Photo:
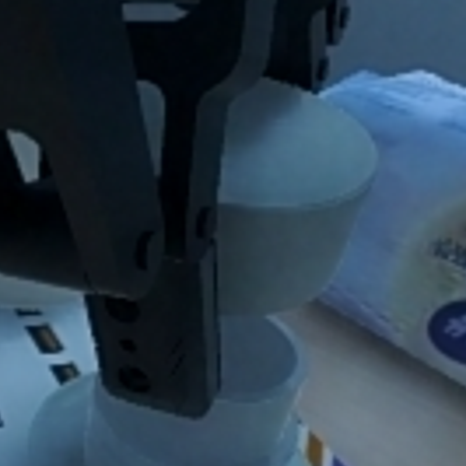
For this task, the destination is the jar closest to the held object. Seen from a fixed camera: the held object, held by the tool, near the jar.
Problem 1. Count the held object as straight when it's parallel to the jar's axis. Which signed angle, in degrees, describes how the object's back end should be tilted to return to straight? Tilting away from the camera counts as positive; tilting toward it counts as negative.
+11°
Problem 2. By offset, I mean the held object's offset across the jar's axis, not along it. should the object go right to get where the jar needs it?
yes
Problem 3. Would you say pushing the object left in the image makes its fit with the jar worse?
Yes
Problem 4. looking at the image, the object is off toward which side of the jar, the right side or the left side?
the left side
